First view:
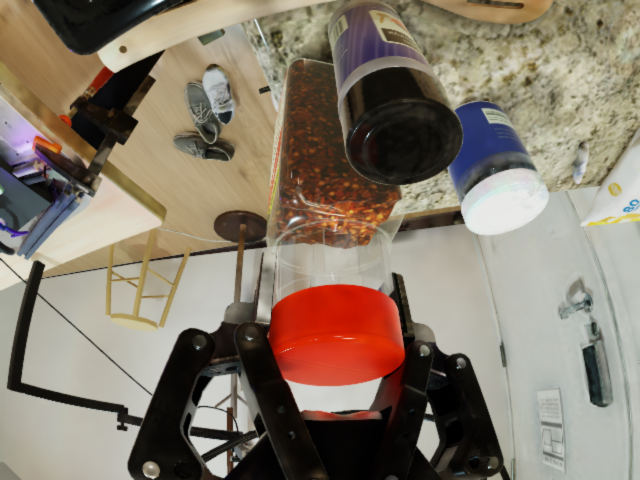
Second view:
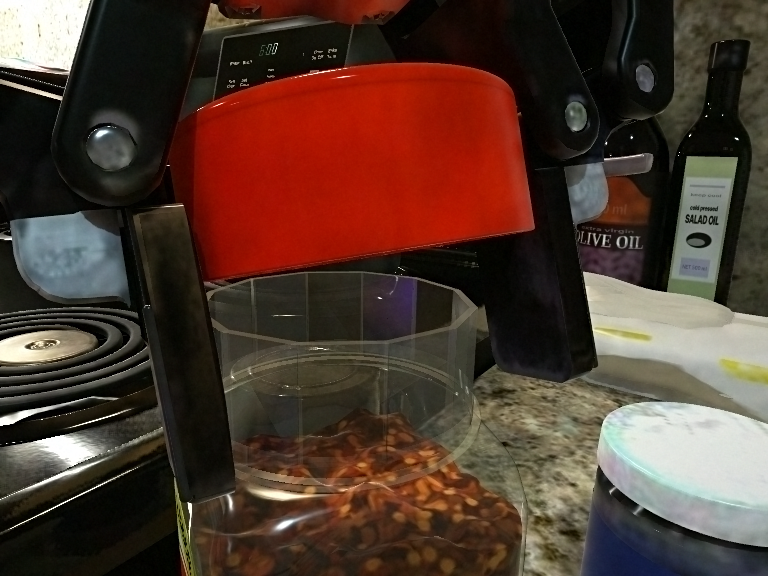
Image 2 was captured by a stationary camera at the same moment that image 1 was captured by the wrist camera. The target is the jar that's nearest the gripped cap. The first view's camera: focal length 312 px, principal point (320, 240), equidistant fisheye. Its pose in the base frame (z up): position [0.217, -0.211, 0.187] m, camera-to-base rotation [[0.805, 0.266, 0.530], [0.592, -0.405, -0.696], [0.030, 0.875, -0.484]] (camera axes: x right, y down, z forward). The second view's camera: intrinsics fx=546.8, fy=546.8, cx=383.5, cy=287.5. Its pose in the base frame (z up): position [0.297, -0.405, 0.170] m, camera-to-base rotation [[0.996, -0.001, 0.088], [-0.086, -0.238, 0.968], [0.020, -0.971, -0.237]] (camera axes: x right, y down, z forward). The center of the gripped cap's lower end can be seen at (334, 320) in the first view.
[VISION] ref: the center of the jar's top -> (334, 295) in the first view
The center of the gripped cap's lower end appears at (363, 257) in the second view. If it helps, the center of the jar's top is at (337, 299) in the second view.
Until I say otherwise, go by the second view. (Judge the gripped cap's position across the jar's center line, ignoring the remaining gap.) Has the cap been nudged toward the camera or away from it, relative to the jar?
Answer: Toward it
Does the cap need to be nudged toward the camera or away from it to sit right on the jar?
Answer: Away from it
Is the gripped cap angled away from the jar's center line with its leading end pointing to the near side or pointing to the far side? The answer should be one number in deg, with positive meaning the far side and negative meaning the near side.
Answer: -11
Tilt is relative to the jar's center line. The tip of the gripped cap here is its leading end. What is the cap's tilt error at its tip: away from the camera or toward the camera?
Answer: The tip is off by 11° toward the camera.
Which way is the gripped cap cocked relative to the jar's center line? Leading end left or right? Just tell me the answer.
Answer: right
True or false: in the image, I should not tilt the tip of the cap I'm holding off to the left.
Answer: False
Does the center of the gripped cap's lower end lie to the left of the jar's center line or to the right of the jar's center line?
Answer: right
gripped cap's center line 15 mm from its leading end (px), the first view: (335, 352)
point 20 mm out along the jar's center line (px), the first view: (336, 342)
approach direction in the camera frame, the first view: [-0.03, -0.87, 0.48]
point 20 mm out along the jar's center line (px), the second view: (337, 188)
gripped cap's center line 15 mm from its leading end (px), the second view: (349, 168)
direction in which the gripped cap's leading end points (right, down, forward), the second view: [0.16, 0.99, 0.05]
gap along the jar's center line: 0.0090 m
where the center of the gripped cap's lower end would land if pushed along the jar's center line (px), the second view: (363, 308)
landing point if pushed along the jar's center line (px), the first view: (333, 301)
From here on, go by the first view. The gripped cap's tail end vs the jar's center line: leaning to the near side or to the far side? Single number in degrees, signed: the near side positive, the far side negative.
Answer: 15
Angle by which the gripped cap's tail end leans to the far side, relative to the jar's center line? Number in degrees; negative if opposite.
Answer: -15
